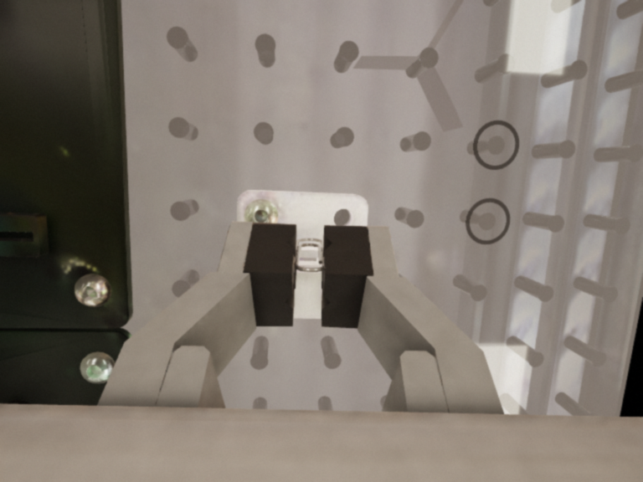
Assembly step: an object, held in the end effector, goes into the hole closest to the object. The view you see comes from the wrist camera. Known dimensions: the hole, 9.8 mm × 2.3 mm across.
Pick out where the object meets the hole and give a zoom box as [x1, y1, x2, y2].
[250, 190, 350, 290]
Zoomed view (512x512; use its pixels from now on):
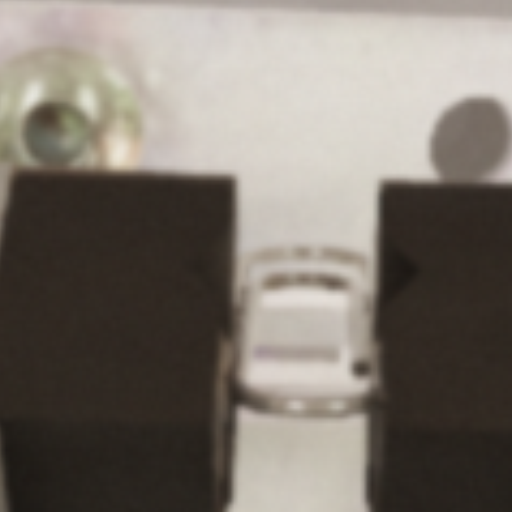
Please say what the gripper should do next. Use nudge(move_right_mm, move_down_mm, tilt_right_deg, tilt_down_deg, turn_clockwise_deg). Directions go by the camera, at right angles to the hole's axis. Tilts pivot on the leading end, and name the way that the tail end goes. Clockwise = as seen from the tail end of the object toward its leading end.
nudge(-2.1, 7.2, 5, 0, 1)
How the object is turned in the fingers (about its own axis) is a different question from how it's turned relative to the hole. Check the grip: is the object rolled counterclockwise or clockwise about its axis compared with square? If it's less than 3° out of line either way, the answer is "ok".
ok
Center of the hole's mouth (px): [267, 365]
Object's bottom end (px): [307, 252]
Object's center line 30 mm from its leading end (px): [299, 381]
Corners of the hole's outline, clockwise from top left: [183, 344], [352, 348], [351, 386], [182, 383]
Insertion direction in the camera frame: [-0.10, -0.17, 0.98]
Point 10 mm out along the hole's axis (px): [278, 407]
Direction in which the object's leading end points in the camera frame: [-0.02, -0.18, 0.98]
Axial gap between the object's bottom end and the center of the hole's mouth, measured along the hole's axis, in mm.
Unclear from nearly end-on: about 0 to 6 mm. A look from the side would help.
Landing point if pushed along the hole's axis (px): [303, 242]
